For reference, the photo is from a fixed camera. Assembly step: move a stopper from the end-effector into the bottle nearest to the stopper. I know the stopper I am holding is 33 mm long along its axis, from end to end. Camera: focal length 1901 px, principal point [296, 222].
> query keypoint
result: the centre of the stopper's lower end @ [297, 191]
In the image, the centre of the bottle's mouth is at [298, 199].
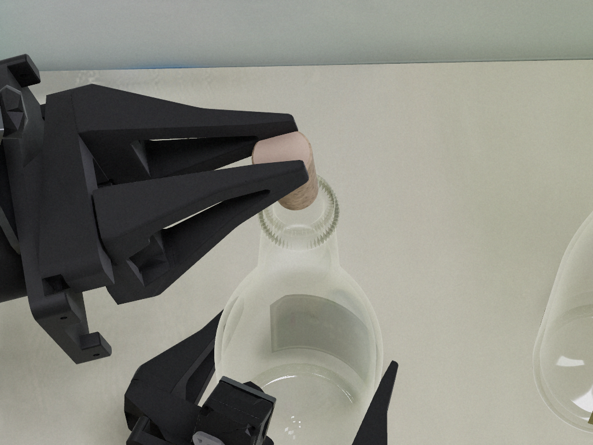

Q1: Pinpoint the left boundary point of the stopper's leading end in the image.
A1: [275, 192]
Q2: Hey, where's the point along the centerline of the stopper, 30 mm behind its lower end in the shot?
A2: [283, 158]
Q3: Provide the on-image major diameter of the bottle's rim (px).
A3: 57 px
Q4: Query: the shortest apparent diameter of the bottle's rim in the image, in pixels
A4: 51 px
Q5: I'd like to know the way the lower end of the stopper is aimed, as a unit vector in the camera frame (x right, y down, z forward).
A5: [0.18, 0.39, 0.91]
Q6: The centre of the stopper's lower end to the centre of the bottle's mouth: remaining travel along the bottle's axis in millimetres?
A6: 4.6 mm
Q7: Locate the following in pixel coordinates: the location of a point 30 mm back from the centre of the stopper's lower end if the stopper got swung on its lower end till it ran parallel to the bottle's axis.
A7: [297, 156]
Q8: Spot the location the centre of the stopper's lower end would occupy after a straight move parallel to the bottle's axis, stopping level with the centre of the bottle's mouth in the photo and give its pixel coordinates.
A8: [297, 196]
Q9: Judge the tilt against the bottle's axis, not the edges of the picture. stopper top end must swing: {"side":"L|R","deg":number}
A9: {"side":"R","deg":10.1}
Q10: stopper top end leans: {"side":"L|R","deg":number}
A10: {"side":"L","deg":10.1}
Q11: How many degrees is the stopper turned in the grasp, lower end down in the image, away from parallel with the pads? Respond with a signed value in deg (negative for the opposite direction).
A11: 2.5
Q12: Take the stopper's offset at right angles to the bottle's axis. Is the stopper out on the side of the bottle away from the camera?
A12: Yes
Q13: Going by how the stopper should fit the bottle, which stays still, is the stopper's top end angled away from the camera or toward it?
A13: The top end is angled 1.5 degrees toward the camera.
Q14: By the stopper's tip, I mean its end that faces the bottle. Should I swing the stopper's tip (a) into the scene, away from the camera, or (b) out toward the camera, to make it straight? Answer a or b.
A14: b
